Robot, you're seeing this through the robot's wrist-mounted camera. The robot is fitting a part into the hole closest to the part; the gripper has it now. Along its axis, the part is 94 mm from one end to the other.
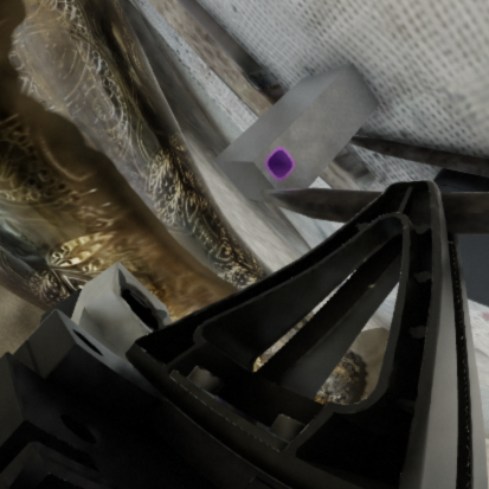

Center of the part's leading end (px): [265, 196]
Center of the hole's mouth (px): [280, 163]
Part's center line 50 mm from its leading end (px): [371, 208]
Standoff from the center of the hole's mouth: 3 mm
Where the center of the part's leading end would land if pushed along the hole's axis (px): [262, 195]
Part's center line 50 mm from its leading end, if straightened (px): [350, 211]
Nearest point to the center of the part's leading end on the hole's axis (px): [283, 164]

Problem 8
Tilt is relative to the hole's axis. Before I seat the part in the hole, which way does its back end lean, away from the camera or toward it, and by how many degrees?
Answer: Away from the camera, by 10 degrees.

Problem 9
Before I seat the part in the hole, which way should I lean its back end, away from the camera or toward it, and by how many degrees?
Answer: Toward the camera, by 10 degrees.

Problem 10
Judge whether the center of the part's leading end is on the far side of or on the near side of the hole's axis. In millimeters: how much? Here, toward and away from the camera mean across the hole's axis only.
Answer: Near side, 6 mm

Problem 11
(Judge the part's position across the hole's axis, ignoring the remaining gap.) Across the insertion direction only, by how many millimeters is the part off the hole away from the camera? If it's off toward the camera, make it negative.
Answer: -6 mm
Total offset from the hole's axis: 15 mm
